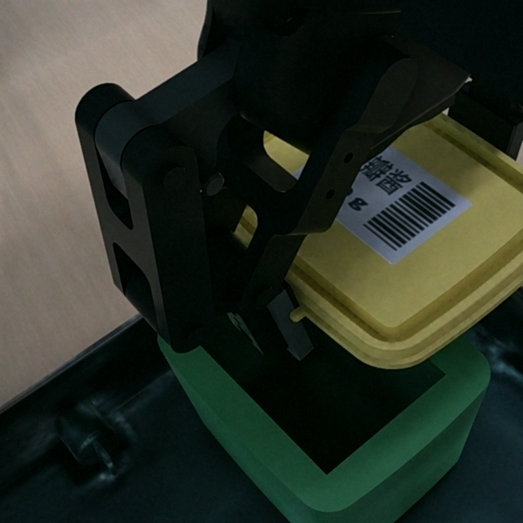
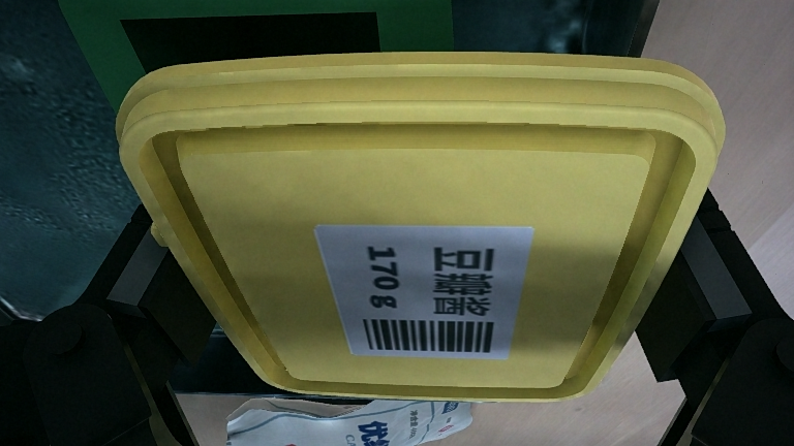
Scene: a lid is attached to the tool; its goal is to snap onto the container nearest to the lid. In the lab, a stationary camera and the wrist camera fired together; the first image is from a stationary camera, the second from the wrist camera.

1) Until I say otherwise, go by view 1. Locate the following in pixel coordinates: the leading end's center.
(369, 212)

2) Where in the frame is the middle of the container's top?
(317, 351)

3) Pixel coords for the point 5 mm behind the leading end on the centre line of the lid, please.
(369, 200)

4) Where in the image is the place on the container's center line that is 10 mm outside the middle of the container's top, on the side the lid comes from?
(315, 331)

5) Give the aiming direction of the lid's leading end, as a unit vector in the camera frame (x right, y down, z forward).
[0.11, 0.61, 0.78]

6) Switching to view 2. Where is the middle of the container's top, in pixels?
(290, 141)

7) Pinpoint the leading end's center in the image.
(410, 267)

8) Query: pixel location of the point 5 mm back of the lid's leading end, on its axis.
(408, 294)

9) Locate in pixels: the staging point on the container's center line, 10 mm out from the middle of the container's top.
(283, 177)

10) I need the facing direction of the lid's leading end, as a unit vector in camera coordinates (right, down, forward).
[0.06, -0.81, 0.59]

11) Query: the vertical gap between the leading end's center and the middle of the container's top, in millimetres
35 mm

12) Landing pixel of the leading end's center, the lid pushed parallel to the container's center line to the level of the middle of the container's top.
(416, 120)

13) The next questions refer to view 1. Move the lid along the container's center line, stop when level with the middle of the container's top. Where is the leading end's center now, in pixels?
(371, 289)

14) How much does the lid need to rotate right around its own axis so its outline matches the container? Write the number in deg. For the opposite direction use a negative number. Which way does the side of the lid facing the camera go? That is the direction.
-1

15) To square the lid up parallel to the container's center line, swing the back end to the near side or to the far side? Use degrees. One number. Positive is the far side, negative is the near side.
1

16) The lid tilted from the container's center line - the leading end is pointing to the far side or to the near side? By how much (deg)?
far side, 1°

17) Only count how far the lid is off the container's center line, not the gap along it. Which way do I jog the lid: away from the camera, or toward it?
toward

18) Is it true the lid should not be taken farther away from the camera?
Yes
